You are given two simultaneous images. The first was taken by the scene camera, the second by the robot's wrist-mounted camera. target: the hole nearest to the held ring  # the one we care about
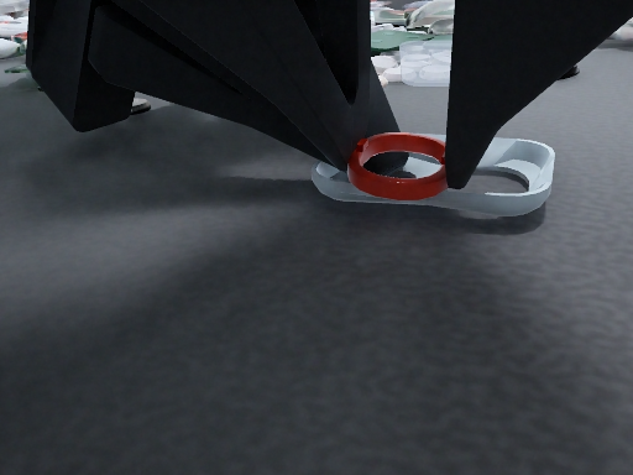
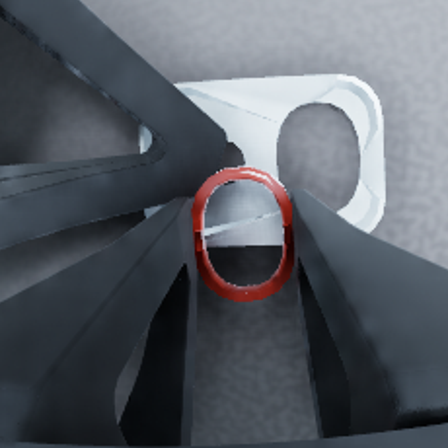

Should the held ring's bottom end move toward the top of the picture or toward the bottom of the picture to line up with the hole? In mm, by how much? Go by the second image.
15.0 mm up

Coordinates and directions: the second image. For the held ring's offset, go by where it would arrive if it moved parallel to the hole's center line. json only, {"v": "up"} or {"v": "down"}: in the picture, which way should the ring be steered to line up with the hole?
{"v": "up"}

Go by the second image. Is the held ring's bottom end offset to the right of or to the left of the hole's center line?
Left

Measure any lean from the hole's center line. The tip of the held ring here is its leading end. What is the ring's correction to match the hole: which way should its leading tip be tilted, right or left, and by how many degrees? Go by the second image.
Right, 5 degrees

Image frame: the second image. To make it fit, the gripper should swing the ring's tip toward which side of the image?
Right

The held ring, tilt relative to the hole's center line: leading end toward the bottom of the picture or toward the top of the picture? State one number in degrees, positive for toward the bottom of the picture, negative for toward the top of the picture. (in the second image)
-1

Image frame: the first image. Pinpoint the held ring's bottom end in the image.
(401, 172)

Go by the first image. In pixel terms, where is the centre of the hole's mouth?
(432, 160)

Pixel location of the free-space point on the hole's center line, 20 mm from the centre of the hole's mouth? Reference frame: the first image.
(435, 74)

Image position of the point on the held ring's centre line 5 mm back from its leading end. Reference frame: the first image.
(403, 150)

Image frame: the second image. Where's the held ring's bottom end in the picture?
(243, 233)

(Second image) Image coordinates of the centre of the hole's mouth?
(259, 162)

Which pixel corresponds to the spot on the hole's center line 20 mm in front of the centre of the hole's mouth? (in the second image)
(248, 165)

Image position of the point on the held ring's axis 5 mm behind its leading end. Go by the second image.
(243, 237)

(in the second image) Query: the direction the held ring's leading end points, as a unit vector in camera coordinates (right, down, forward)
[-0.02, -0.10, 0.99]

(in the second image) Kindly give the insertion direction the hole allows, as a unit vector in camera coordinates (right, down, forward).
[0.08, -0.09, 0.99]

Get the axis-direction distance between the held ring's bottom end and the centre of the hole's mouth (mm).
2.5

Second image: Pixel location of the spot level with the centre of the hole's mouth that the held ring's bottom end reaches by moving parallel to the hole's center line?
(245, 231)

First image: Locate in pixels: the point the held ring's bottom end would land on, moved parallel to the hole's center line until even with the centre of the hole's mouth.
(401, 183)

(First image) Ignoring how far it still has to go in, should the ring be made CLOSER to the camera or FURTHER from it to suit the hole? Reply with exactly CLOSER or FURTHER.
FURTHER

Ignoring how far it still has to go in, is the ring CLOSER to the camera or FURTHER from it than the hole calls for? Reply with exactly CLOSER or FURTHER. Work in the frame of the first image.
CLOSER
